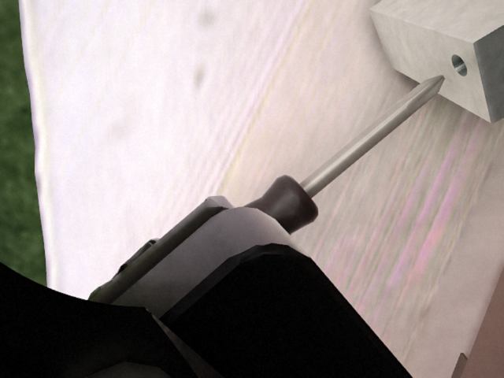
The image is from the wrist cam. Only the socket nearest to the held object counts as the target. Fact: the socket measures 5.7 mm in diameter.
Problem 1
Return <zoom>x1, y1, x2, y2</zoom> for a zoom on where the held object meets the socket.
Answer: <zoom>294, 0, 504, 210</zoom>
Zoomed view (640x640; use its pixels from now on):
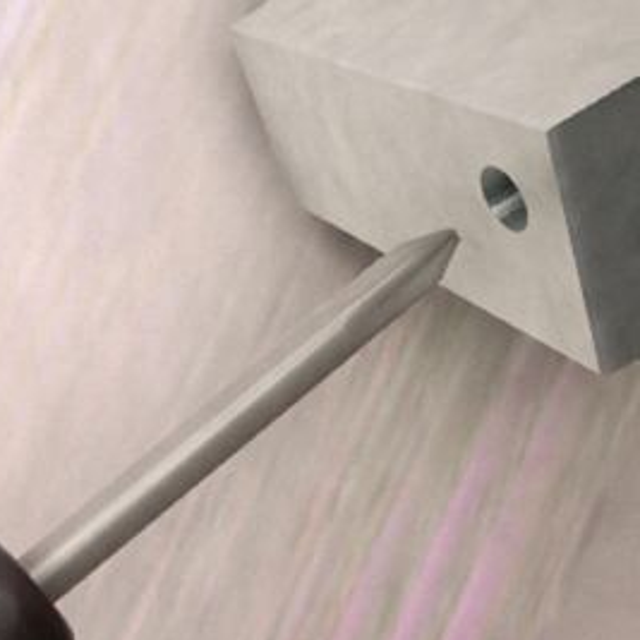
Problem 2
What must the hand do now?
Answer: Swing the held object's rear end 9.5 degrees toward the top of the picture and 7.6 degrees to the far side, pivoting on its leading end. Shift the held object 5 mm to the near side. Then slide it straight in.
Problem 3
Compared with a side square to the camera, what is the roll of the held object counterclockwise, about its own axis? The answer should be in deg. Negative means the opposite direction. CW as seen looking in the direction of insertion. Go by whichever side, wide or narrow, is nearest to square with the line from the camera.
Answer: -30.1
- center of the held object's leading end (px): (455, 232)
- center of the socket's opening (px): (503, 199)
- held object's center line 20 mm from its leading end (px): (266, 390)
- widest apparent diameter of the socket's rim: 74 px
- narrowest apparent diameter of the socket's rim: 34 px
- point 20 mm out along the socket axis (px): (268, 337)
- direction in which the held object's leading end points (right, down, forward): [0.77, -0.64, -0.02]
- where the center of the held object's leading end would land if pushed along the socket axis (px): (479, 218)
